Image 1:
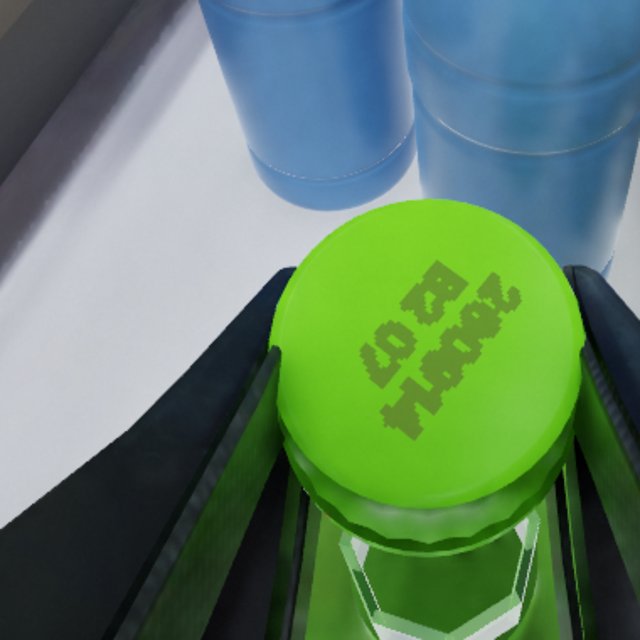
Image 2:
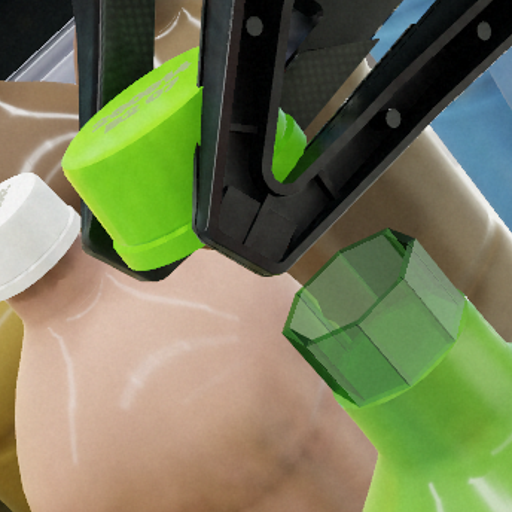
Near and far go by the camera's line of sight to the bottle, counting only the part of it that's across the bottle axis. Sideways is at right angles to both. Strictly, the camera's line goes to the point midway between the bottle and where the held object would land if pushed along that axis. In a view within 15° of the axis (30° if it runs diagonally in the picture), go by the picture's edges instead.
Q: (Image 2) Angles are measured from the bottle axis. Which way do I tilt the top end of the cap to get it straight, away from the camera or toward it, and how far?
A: Toward the camera, 4 degrees
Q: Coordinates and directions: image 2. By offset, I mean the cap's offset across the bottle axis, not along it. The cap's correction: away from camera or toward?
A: Away from the camera.
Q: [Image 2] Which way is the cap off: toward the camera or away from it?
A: Toward the camera, 4 mm.
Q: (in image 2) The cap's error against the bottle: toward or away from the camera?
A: Toward
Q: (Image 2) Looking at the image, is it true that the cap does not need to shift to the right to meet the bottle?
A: No
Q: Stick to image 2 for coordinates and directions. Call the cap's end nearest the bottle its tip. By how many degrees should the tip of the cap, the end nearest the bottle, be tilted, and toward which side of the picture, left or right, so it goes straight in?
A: 4° to the right
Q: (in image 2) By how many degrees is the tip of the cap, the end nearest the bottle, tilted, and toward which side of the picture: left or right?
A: 4° to the left
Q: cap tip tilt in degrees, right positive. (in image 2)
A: -4
